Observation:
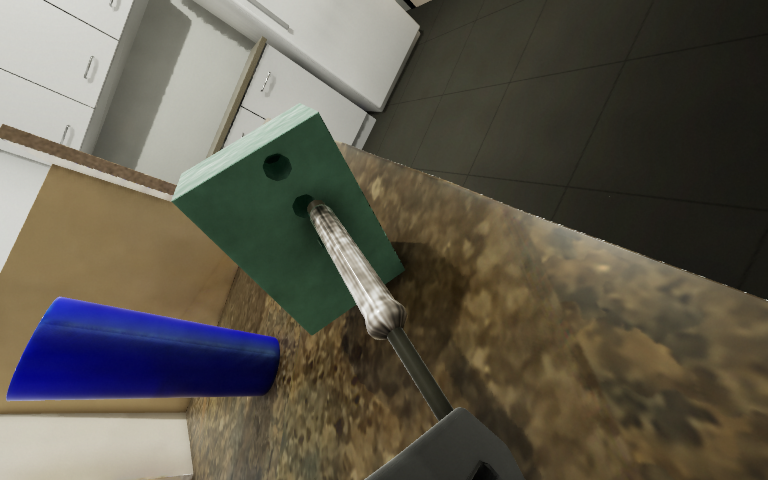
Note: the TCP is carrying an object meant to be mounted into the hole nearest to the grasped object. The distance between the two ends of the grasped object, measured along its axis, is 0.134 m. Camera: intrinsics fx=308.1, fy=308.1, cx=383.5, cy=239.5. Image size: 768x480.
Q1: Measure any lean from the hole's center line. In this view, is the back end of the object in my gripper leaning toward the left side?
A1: No
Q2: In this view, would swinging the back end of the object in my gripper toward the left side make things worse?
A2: No
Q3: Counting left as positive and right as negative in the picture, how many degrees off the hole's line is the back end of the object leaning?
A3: -4°
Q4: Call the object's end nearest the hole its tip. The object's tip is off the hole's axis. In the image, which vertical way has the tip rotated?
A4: Up
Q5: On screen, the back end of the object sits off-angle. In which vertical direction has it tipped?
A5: Down
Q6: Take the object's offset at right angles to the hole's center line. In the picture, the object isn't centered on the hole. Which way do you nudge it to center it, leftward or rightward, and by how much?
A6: Leftward, 4.3 mm
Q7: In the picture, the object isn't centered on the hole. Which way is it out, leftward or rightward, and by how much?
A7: Rightward, 4.3 mm
